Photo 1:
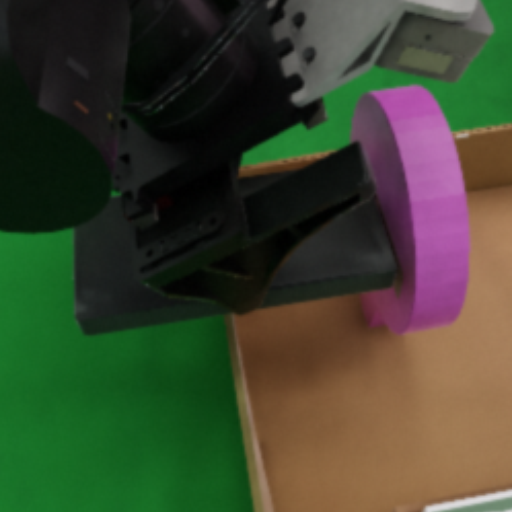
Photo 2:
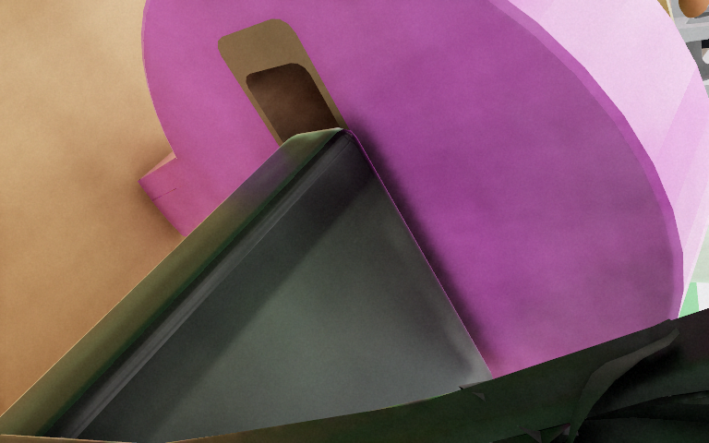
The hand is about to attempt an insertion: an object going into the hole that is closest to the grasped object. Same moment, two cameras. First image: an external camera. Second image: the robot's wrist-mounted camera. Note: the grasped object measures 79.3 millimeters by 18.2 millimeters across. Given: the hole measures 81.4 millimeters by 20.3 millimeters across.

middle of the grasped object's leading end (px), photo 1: [378, 221]
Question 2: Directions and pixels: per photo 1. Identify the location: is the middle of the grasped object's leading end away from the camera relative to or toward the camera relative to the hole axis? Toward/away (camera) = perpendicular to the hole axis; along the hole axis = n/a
toward
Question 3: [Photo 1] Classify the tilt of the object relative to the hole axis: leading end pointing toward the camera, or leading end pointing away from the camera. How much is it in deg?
0 deg
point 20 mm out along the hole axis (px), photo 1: [342, 222]
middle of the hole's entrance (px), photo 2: [360, 219]
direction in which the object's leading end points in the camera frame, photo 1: [0.99, -0.16, 0.07]
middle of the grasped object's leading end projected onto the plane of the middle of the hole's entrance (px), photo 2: [414, 256]
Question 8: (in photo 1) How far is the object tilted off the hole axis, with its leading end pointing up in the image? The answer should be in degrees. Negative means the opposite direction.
-1
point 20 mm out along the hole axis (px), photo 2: [311, 281]
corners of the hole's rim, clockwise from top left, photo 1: [361, 151], [399, 264], [394, 286], [359, 175]
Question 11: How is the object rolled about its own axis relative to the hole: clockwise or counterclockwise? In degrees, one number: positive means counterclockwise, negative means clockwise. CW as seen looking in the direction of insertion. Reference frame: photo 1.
2
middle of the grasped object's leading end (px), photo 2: [407, 266]
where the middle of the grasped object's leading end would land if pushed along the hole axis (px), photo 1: [384, 220]
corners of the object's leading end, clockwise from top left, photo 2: [296, 131], [354, 122], [499, 378], [443, 365]
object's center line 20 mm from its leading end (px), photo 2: [360, 332]
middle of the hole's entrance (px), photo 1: [377, 216]
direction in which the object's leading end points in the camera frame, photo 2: [0.55, -0.66, 0.52]
